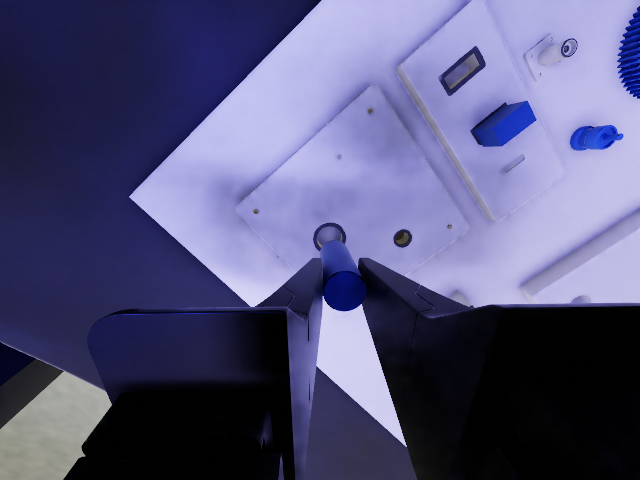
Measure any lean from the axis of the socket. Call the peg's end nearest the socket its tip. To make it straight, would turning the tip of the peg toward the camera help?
Yes
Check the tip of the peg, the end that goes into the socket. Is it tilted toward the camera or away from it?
Away from it
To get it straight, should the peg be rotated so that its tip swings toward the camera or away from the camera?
Toward the camera
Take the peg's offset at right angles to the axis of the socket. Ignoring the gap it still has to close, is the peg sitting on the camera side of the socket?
Yes
